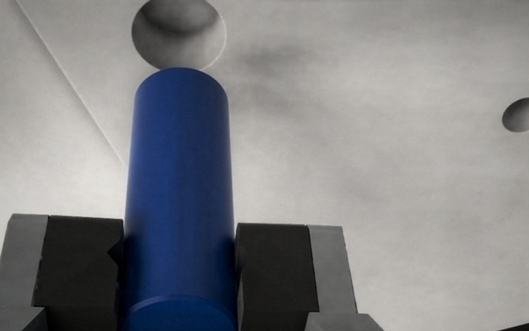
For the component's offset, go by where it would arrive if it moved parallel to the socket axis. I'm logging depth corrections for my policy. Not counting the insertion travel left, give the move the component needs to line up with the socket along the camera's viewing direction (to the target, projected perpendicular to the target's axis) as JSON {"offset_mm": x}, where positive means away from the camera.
{"offset_mm": -3.3}
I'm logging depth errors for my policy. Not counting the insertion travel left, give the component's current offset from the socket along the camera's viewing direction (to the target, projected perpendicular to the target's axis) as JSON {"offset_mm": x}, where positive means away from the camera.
{"offset_mm": 3.3}
